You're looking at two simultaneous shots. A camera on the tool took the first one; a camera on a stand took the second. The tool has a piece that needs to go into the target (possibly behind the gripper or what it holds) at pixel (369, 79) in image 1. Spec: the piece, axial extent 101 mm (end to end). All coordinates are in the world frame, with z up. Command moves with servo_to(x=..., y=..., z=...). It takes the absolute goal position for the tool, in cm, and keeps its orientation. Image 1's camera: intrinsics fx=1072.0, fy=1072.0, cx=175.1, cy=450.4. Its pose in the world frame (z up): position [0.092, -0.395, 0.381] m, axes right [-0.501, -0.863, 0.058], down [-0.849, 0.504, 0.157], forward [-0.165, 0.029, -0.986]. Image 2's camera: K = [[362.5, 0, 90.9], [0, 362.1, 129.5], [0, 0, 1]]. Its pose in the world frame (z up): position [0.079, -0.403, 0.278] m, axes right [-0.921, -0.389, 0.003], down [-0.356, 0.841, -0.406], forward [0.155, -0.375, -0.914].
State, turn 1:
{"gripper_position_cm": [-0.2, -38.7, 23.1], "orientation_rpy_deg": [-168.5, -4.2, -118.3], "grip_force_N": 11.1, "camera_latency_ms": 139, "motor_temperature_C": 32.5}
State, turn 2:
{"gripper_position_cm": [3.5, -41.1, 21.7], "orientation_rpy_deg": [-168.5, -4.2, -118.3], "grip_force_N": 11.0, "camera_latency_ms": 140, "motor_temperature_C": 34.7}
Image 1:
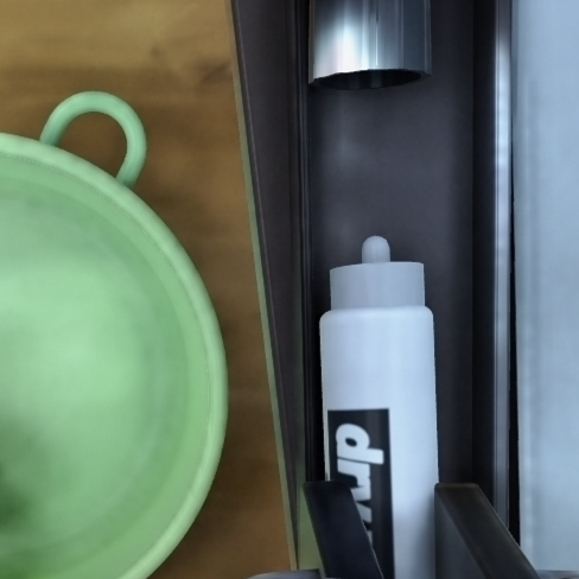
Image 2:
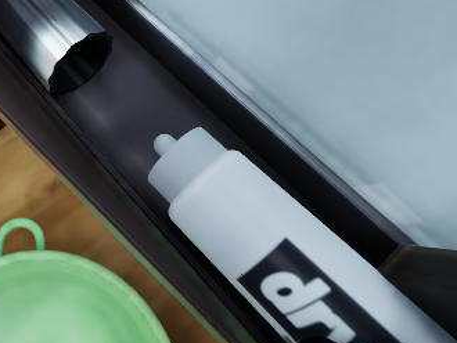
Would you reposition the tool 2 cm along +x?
servo_to(x=5.5, y=-41.1, z=21.7)
